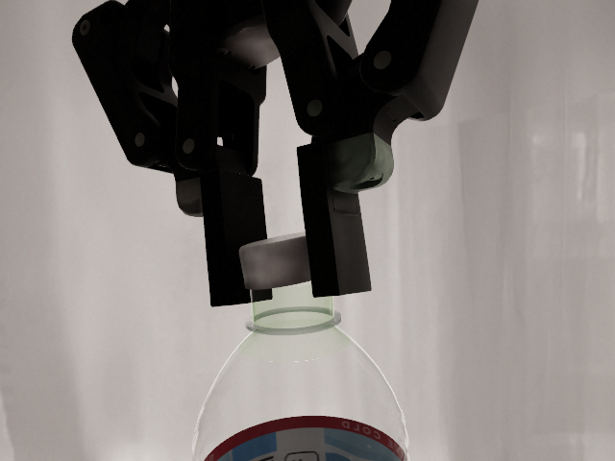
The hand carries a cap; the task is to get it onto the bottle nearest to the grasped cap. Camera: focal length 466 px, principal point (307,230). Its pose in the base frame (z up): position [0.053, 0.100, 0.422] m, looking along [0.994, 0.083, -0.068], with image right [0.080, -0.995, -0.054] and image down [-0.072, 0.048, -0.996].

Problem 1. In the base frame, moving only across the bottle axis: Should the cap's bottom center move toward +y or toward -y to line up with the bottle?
+y
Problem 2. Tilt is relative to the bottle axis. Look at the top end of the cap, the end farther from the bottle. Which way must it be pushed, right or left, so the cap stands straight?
Right
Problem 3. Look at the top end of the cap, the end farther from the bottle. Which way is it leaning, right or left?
Left
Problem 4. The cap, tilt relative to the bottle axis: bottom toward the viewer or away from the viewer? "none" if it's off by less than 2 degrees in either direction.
none
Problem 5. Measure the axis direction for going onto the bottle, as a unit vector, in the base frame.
[0.00, 0.00, -1.00]
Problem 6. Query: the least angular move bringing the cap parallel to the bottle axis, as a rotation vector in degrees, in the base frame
[8, 0, 0]
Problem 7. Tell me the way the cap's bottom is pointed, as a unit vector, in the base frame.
[0.00, -0.14, -0.99]
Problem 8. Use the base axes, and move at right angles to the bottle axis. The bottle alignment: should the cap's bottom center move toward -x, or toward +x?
+x
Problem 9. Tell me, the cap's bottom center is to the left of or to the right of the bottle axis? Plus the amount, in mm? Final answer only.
0.7 mm right
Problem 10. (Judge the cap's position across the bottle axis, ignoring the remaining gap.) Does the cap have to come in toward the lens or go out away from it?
out
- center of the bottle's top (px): (293,316)
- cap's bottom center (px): (293,276)
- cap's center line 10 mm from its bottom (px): (286,241)
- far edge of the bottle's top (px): (292,305)
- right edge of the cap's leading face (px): (341,267)
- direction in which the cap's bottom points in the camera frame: [0.19, 0.98, 0.05]
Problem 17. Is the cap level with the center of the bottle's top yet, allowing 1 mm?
no
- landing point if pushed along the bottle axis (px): (295,320)
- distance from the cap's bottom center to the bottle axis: 4.8 mm
